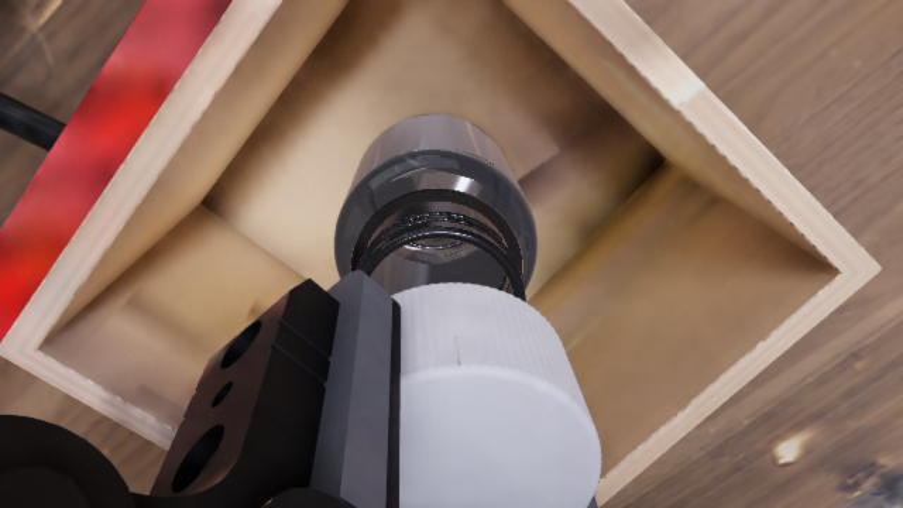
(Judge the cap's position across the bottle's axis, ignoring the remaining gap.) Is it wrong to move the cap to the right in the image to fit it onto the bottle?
Yes
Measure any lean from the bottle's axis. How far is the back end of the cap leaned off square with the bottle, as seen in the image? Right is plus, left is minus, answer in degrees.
2.6°
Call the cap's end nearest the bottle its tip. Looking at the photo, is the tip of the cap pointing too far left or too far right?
It's pointing too far left.
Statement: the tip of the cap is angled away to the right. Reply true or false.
false
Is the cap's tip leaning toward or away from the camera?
It's leaning toward the camera.
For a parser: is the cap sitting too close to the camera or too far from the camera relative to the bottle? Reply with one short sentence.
It is too far from the camera.
